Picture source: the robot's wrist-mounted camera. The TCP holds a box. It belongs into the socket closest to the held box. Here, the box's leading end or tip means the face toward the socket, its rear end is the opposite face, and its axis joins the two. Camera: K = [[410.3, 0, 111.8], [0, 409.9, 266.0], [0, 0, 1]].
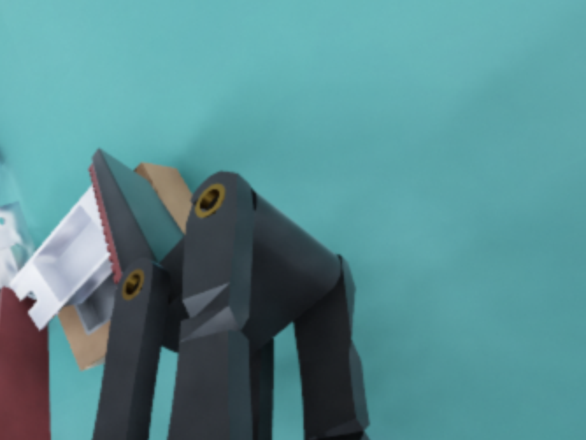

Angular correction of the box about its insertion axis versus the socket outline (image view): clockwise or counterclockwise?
clockwise
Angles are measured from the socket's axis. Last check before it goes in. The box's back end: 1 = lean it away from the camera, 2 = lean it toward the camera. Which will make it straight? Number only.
1
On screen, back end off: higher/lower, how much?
Higher, 5.0°
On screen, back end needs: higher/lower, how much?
Lower, 5.0°
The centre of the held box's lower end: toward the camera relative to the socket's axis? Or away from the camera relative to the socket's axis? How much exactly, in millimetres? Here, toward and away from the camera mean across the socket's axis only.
Toward, 3 mm
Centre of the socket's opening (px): (100, 287)
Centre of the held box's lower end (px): (91, 256)
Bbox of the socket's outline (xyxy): [67, 240, 139, 331]
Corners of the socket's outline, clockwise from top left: (67, 281), (112, 240), (139, 294), (88, 331)
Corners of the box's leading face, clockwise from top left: (101, 208), (134, 249), (81, 304), (53, 263)
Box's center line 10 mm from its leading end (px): (77, 255)
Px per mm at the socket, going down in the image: 2.4
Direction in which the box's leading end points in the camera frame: [0.51, 0.04, 0.86]
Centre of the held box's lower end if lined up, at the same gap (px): (90, 289)
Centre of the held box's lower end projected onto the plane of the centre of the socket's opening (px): (101, 256)
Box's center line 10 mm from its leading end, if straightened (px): (72, 258)
